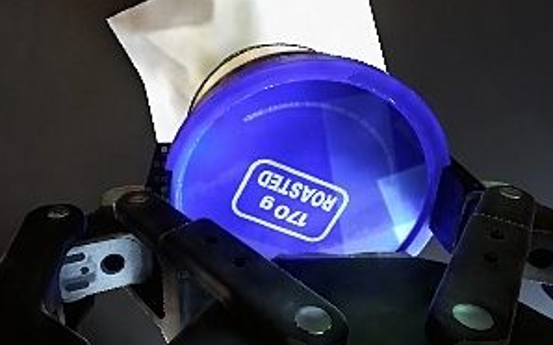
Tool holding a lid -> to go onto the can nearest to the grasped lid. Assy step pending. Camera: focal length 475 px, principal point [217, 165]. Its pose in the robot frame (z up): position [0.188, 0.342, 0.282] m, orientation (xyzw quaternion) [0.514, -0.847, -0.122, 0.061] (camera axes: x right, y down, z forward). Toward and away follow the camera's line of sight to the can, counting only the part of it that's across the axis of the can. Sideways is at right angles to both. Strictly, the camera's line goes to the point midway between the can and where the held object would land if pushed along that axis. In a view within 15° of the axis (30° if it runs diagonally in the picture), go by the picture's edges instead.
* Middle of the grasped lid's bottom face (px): [300, 189]
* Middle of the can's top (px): [293, 170]
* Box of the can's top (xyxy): [176, 50, 411, 276]
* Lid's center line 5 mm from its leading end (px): [303, 198]
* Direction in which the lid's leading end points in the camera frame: [-0.02, -0.45, 0.89]
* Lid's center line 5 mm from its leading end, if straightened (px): [303, 195]
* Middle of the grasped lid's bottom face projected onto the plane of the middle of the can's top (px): [293, 174]
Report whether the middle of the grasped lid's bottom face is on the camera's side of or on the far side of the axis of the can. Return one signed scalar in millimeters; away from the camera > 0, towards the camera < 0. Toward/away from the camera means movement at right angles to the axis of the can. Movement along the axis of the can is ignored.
1.2
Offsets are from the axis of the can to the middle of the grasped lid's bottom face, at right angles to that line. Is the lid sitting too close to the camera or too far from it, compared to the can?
Too far
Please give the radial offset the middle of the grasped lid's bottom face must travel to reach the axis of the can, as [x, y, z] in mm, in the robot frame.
[1.2, -0.5, 0.0]
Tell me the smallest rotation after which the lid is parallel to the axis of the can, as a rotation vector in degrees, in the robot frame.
[3, 11, 0]
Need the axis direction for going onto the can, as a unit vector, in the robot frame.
[0.00, 0.00, -1.00]
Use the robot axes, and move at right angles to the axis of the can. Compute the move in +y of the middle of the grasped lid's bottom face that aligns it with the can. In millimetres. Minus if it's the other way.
-0.5
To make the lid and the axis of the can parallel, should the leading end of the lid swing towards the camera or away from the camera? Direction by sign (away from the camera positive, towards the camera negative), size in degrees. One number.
11
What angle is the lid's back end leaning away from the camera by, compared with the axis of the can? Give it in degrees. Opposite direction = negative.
11
